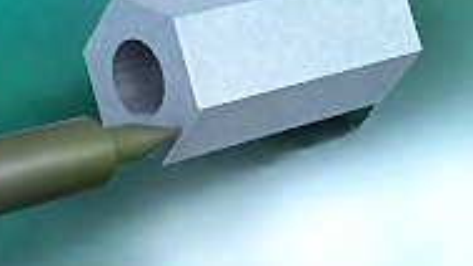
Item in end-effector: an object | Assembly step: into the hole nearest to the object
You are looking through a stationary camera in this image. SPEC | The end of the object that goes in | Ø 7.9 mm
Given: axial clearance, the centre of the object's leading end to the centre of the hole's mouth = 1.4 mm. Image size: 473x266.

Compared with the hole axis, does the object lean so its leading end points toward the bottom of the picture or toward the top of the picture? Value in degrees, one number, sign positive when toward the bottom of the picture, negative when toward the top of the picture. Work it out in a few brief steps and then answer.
Leading end at [170, 132]
10 mm back along its center line: [103, 149]
If it were straight, that would be at [100, 151]
The difference has a component of 1.8 px toward the top of the picture
At about 9.2 px/mm, that's 1.8 / 9.2 = 0.2 mm
Its tail end leans asin(0.2 / 10) = 1° that way, so its leading end points toward the bottom of the picture
So: 1
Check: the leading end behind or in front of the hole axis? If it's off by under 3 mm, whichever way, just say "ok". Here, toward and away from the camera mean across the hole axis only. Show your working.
Leading end at [170, 132], hole at [137, 78]
Gap along the axis ≈ 1.4 mm
Pushed straight in, it lands at [179, 129]
Its miss has a component of 27.4 px toward the viewer
Scale that way ≈ 5.48 px/mm
Offset = 27.4 / 5.48 = 5.0 mm
So: in front
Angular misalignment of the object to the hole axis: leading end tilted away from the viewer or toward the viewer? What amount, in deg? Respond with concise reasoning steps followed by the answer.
If it were straight, the object would be seen about 51° from end-on
It's seen about 48° from end-on
Its tail end leans 51 - 48 = 3° toward the viewer, so its leading end points away from the viewer
So: 3 degrees away
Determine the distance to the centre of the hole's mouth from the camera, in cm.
15.4 cm
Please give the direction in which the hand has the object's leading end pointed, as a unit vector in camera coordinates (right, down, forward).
[0.83, -0.15, 0.53]
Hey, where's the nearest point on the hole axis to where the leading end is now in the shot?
[128, 80]
